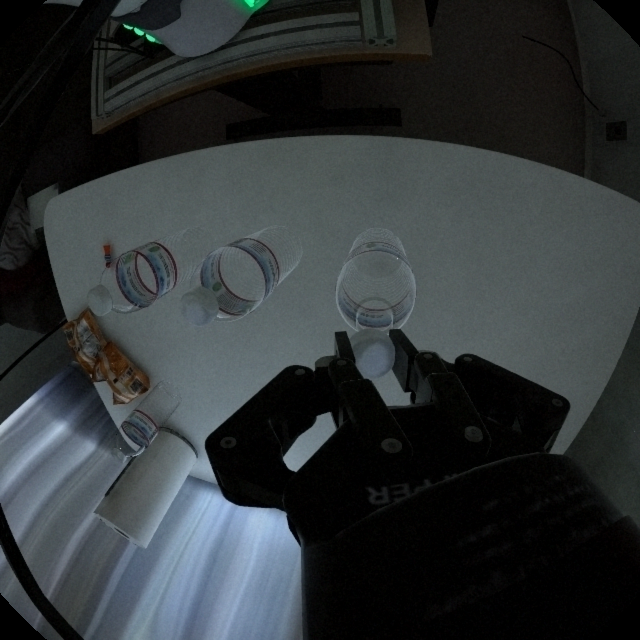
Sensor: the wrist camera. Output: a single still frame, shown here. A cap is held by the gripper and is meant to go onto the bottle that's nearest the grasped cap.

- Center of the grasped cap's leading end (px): (368, 350)
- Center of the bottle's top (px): (374, 325)
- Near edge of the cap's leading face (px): (369, 327)
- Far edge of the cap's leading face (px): (368, 371)
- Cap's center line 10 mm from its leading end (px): (372, 358)
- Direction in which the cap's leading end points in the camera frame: [-0.03, -0.35, 0.94]
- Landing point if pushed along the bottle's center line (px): (369, 340)

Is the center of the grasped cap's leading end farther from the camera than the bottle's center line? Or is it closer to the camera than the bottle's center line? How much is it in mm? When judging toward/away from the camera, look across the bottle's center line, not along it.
11 mm farther

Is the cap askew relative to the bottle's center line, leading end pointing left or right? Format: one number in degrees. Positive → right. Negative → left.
-12.6

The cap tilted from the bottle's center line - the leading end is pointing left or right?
Left

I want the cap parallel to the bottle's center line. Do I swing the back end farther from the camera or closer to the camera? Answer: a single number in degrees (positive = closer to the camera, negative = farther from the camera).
-6.3

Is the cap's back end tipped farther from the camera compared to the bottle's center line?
No
